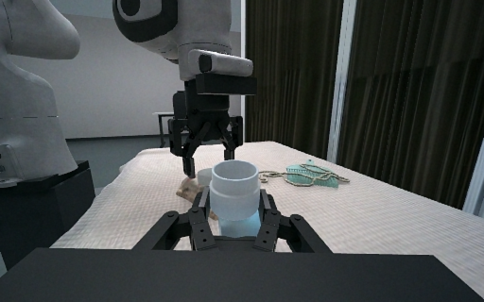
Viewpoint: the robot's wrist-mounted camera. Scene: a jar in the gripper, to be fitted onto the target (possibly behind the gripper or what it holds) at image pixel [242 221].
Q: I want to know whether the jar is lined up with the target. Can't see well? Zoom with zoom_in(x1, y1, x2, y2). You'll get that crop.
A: zoom_in(150, 120, 310, 280)
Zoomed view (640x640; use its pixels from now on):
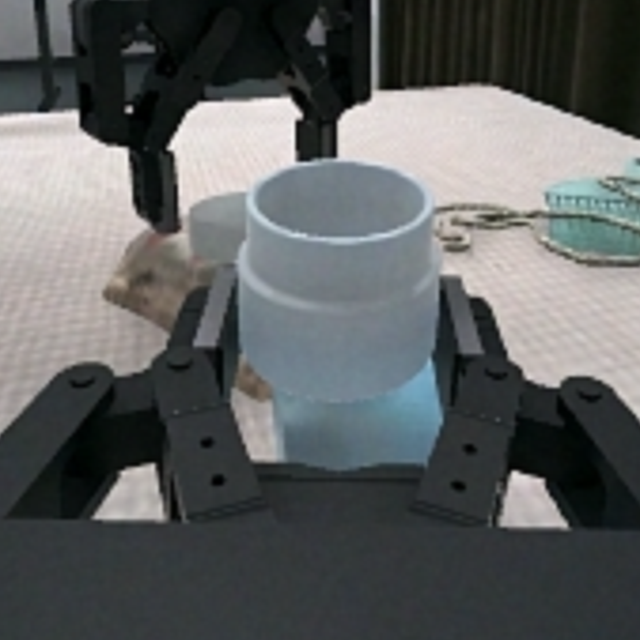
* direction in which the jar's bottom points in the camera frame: [-0.03, 0.93, 0.36]
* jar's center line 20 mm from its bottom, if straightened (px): (336, 265)
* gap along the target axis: 28.4 mm
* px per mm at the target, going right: 3.5
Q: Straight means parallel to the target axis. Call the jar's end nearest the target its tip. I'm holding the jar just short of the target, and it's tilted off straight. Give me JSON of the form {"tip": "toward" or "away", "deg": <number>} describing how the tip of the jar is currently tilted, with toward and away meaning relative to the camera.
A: {"tip": "away", "deg": 8}
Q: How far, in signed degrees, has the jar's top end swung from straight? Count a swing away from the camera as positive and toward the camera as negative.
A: -8°
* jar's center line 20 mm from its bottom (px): (339, 271)
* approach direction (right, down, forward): [0.01, 0.97, 0.23]
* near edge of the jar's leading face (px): (336, 404)
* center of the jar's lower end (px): (338, 337)
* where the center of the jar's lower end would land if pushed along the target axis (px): (339, 433)
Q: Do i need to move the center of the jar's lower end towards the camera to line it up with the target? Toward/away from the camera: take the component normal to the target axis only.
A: no
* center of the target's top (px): (369, 406)
